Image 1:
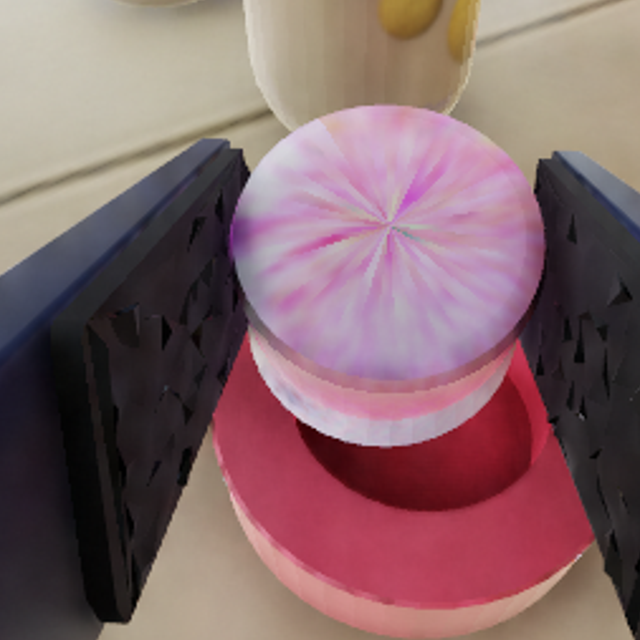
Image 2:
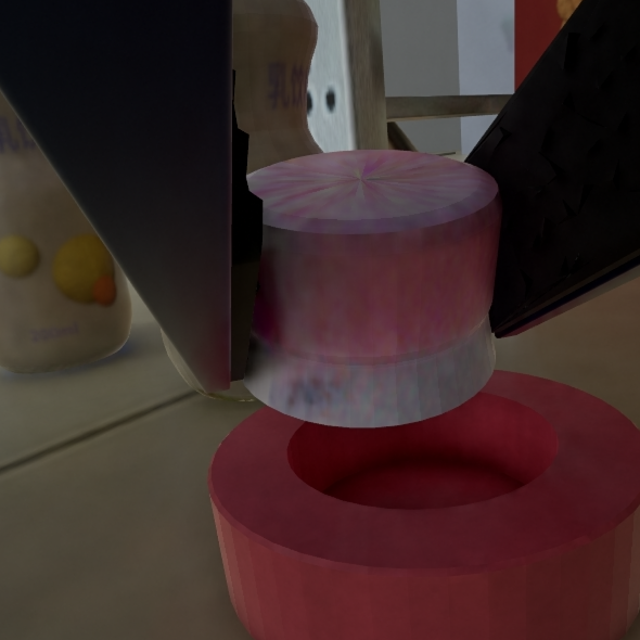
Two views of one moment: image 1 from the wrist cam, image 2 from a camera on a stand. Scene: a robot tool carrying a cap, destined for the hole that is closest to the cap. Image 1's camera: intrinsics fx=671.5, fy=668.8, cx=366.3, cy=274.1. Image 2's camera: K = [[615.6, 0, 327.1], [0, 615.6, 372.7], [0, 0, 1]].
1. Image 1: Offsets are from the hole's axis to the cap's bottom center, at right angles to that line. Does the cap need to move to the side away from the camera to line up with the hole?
No
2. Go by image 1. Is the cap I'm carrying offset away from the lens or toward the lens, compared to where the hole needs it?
It's offset away from the lens.
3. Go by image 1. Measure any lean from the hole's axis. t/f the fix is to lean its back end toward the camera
false
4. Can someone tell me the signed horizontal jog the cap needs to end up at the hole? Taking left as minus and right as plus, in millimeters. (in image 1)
+6.9 mm
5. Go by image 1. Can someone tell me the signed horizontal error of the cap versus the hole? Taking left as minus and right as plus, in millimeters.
-6.9 mm
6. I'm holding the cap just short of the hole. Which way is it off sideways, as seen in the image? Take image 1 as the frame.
Left.
